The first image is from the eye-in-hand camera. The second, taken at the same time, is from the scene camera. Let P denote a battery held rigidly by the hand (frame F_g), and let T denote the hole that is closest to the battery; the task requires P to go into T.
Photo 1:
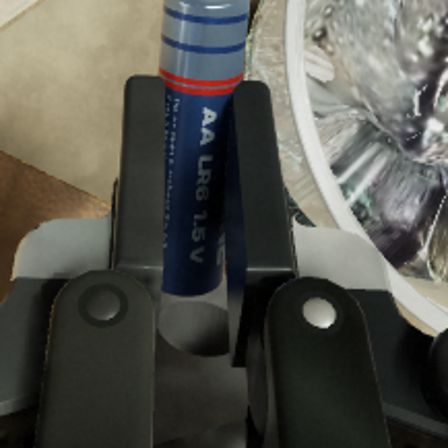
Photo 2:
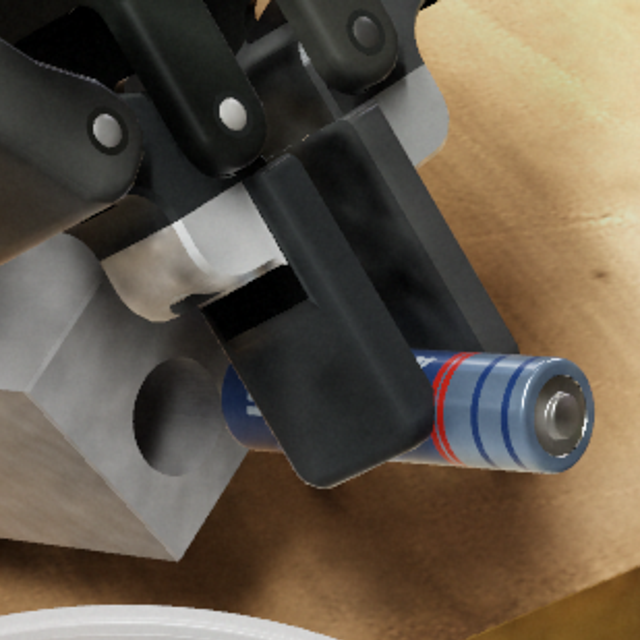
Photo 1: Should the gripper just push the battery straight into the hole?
No. Tilt the battery's back end 4° right, pivoting on its leading end. Shift the battery 4 mm right and 2 mm away from the camera. Then slide it straight in.
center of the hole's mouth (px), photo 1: [200, 327]
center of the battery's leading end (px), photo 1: [182, 274]
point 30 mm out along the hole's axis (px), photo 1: [226, 166]
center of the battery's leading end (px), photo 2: [256, 395]
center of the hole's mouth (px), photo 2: [177, 416]
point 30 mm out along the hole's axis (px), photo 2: [344, 434]
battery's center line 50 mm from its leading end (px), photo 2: [565, 416]
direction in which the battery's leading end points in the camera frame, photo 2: [-0.75, -0.06, 0.66]
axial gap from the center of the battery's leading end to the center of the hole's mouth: 11 mm
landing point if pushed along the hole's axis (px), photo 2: [199, 389]
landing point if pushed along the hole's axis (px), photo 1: [174, 330]

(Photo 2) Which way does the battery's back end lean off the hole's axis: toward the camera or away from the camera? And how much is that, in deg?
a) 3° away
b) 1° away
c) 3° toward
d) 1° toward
a

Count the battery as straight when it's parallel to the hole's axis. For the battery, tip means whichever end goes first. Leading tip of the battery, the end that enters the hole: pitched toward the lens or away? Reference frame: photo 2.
Toward the lens
